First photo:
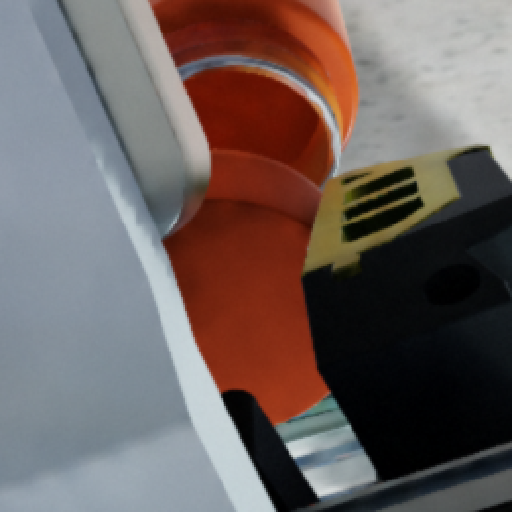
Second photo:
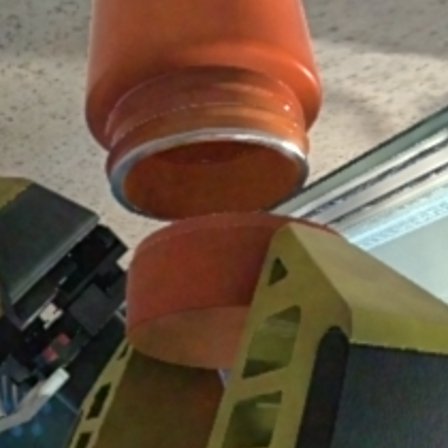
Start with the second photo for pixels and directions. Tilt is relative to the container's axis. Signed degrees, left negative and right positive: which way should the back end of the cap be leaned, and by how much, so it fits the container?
+6°
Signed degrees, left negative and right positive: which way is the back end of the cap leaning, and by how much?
-6°
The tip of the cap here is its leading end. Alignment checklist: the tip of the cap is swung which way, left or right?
right
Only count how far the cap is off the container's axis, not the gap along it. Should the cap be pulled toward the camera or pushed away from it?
pulled
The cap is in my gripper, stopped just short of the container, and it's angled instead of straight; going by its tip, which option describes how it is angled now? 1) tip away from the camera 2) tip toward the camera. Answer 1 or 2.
1
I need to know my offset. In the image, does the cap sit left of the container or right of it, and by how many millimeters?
Right of it, 5.6 mm
